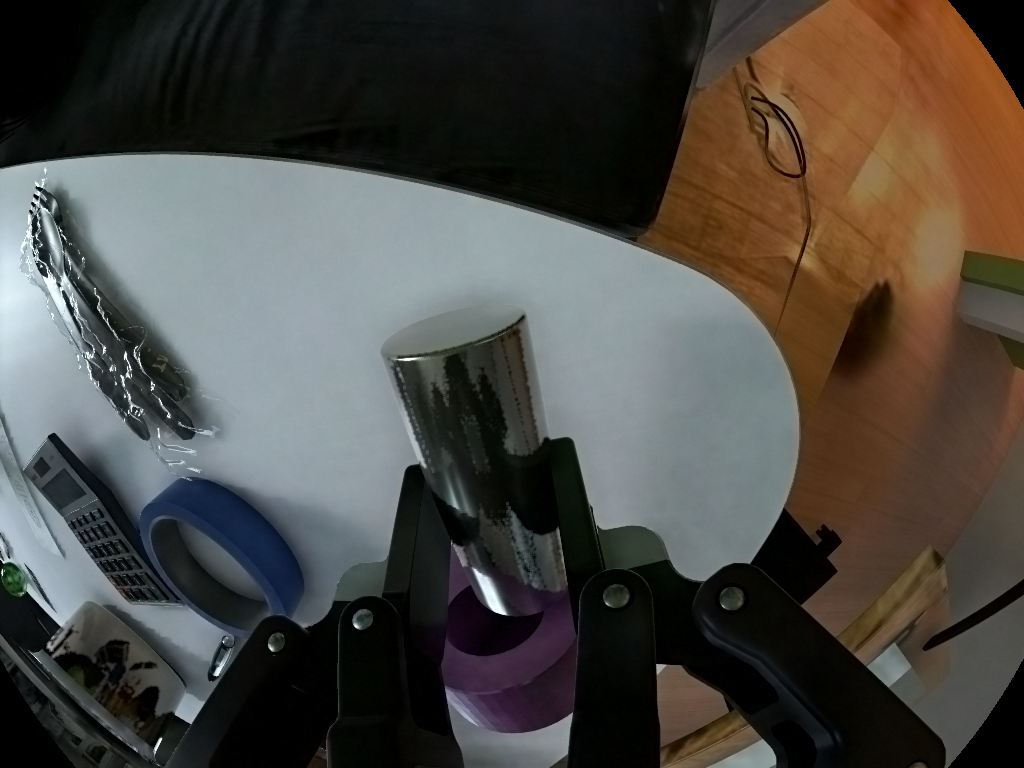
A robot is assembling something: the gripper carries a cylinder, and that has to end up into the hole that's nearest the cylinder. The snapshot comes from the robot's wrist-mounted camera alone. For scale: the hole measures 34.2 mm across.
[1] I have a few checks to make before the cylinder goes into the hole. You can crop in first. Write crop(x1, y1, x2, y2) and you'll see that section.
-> crop(300, 220, 770, 690)
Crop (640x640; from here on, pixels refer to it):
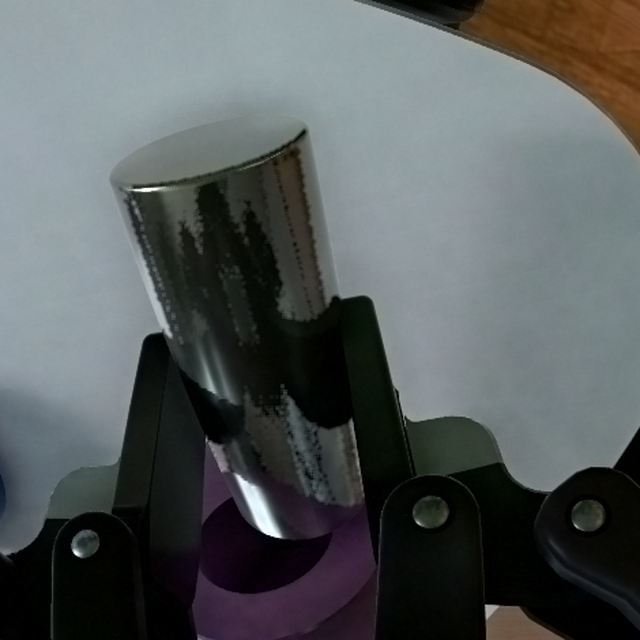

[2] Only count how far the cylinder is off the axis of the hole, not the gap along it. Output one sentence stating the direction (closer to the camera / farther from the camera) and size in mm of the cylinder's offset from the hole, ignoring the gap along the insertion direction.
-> The cylinder is 3 mm farther from the camera.

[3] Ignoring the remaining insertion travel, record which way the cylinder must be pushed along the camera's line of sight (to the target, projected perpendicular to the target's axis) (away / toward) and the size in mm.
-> Toward, 3 mm

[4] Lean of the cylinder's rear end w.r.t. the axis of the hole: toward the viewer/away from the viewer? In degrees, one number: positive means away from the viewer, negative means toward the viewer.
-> -7

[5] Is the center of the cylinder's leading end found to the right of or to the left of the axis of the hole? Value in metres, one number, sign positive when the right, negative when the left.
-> +0.014

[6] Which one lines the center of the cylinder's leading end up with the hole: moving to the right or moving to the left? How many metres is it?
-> left, 0.014 m

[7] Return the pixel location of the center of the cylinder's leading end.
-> [303, 484]

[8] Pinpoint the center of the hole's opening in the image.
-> [262, 534]

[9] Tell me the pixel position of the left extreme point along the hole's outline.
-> [196, 560]

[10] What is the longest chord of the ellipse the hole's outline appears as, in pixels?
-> 144 px

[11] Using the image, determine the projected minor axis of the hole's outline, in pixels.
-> 103 px

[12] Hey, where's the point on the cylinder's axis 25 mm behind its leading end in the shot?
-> [281, 411]

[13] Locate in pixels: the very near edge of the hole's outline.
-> [284, 586]

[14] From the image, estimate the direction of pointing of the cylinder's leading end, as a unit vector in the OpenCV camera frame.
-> [0.20, 0.89, 0.41]

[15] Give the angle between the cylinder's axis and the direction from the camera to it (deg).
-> 39°

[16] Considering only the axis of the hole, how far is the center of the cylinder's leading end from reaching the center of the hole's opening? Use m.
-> 0.007 m

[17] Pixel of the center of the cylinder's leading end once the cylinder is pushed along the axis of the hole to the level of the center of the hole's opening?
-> [311, 503]
